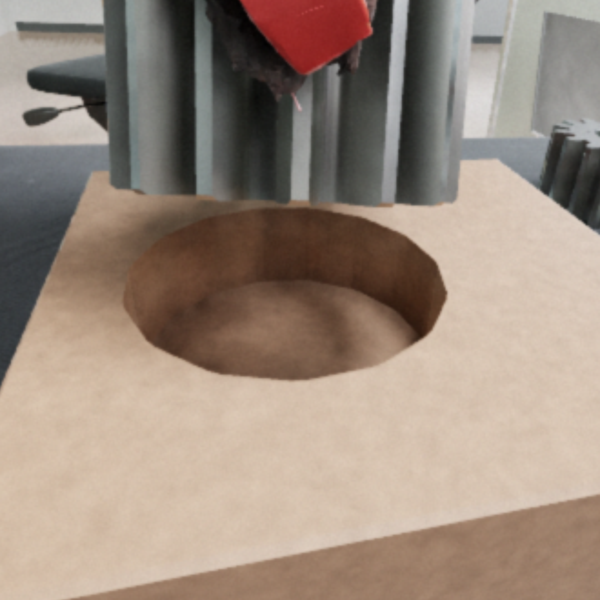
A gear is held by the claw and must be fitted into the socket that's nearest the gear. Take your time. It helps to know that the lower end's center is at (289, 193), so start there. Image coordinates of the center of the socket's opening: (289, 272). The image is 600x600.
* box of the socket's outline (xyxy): [122, 208, 445, 380]
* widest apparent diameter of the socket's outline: 323 px
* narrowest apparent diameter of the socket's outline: 172 px
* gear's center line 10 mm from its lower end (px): (291, 112)
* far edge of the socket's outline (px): (289, 207)
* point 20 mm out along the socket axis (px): (289, 133)
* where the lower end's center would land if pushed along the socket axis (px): (289, 274)
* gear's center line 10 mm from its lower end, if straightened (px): (289, 115)
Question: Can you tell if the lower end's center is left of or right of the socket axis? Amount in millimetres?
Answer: 0.0 mm
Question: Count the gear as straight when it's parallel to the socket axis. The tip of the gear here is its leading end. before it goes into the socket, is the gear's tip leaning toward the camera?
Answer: yes
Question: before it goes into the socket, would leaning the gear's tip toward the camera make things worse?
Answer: yes
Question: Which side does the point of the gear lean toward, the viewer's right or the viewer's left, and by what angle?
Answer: The viewer's left, 2°
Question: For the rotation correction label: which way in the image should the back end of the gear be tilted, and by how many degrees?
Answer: Left, 2°
